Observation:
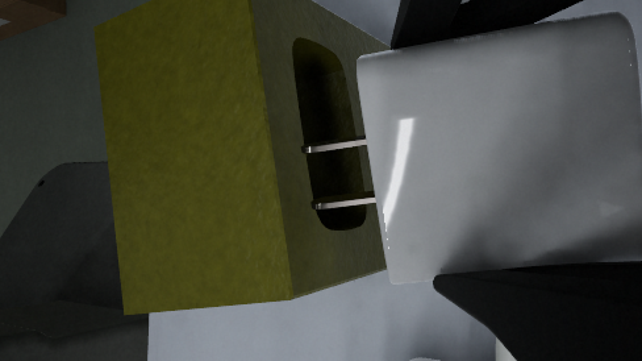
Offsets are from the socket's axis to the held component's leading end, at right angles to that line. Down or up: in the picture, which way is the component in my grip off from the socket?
down
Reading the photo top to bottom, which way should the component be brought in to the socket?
Toward the top
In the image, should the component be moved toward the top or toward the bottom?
Top
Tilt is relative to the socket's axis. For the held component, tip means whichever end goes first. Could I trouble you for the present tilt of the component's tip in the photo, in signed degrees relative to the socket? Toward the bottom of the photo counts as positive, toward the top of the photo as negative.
-5°
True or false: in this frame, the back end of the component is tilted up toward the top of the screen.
False
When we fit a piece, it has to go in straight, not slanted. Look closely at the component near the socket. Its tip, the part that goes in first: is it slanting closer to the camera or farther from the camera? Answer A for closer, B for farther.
A
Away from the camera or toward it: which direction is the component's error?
Toward the camera.
